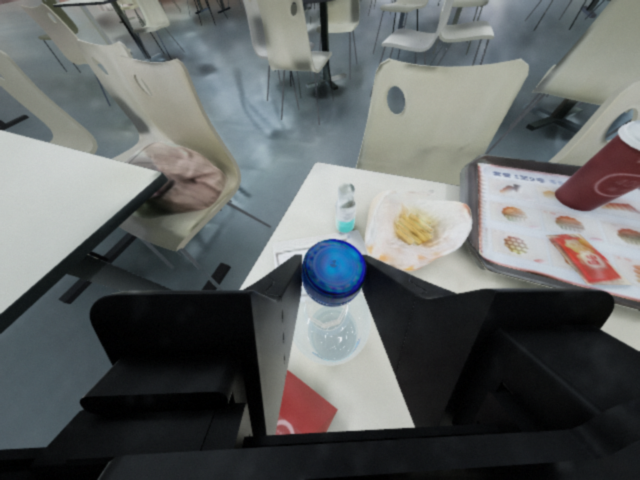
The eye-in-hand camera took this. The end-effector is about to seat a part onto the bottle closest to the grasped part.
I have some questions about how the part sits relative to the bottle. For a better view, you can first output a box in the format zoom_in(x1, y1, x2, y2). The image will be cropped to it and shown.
zoom_in(280, 220, 420, 360)
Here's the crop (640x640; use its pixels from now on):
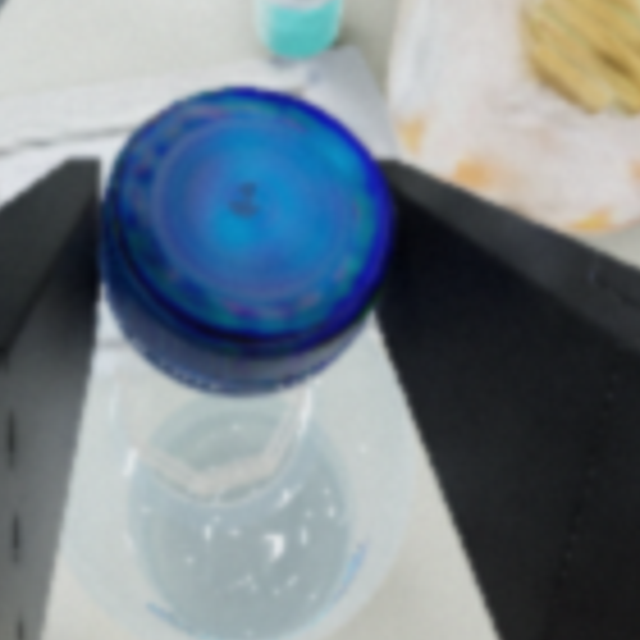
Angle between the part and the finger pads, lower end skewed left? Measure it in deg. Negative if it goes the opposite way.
0
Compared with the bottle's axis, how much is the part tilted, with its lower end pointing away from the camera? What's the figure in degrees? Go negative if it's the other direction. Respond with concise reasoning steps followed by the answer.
Lower end at [235, 262]
10 mm back along its center line: [245, 226]
If it were straight, that would be at [232, 230]
The difference has a component of 1.6 px away from the camera
At about 8.47 px/mm, that's 1.6 / 8.47 = 0.2 mm
Its top leans asin(0.2 / 10) = 1° that way, so its lower end points toward the camera
Final answer: -1
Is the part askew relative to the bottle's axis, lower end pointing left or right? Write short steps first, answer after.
Lower end at [235, 262]
10 mm back along its center line: [245, 226]
If it were straight, that would be at [232, 230]
The difference has a component of 14.0 px right
At about 9.03 px/mm, that's 14.0 / 9.03 = 1.6 mm
Its top leans asin(1.6 / 10) = 9° that way, so its lower end points left
Final answer: Left
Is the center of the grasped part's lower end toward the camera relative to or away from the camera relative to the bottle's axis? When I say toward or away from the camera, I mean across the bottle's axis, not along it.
Away
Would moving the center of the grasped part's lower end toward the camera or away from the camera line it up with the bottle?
Toward
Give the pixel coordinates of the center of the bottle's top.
[209, 379]
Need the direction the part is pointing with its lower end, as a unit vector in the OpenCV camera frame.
[-0.07, 0.55, 0.83]
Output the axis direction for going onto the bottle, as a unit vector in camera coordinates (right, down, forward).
[0.09, 0.52, 0.85]
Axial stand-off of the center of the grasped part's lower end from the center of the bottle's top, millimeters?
Unclear from nearly end-on: roughly 18 to 32 mm. A look from the side would help.
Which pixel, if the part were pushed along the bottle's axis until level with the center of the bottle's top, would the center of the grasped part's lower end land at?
[241, 324]
